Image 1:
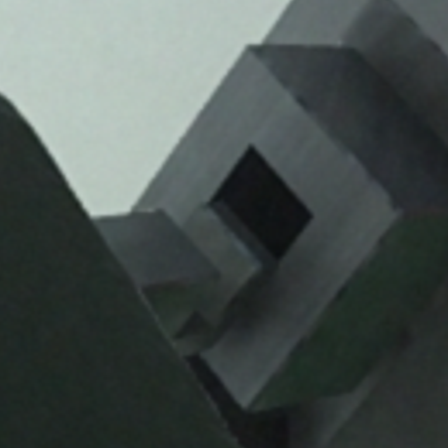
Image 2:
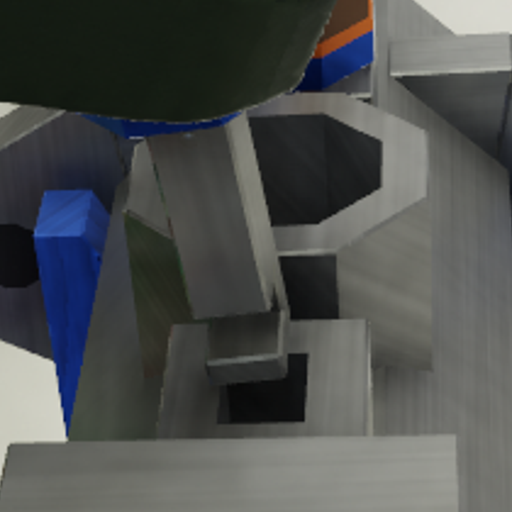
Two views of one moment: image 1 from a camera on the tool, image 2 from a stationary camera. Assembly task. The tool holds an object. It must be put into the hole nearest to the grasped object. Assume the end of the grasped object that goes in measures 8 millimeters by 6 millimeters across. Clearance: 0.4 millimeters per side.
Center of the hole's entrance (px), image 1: (245, 227)
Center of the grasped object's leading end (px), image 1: (216, 275)
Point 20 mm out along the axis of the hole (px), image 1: (24, 245)
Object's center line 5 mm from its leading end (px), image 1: (173, 283)
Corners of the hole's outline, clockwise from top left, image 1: (250, 141), (315, 216), (240, 313), (180, 238)
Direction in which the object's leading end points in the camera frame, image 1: [0.58, 0.00, 0.82]
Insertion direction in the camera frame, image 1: [0.68, 0.02, 0.74]
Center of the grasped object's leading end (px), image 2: (250, 350)
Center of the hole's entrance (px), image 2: (263, 388)
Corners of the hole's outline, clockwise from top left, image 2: (223, 355), (309, 352), (305, 422), (215, 424)
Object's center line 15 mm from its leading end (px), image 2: (214, 198)
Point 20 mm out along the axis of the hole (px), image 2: (244, 168)
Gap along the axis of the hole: 0.0013 m
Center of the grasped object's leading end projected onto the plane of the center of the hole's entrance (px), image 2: (252, 363)
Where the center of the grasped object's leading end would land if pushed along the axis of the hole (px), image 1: (229, 273)

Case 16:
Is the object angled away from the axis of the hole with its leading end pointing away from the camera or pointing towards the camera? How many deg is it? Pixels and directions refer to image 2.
3° away

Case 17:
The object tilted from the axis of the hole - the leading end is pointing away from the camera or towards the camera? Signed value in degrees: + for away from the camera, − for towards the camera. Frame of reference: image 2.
+3

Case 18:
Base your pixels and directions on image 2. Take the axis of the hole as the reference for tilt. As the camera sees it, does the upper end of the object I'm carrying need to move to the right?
Yes

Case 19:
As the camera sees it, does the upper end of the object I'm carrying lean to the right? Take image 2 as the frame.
No

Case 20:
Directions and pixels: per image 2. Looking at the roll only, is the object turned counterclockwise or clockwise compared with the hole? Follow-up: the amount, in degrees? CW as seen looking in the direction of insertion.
0°

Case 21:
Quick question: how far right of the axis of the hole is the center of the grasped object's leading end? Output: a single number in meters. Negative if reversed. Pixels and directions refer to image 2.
-0.0007

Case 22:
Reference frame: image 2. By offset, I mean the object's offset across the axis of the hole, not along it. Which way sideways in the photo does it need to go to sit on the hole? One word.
right

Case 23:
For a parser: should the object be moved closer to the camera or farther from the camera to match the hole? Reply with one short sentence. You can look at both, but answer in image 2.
It should be moved closer to the camera.

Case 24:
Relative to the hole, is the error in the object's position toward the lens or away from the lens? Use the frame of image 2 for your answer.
Away from the lens

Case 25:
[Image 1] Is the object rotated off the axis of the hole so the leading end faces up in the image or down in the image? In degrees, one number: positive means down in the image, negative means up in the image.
-2
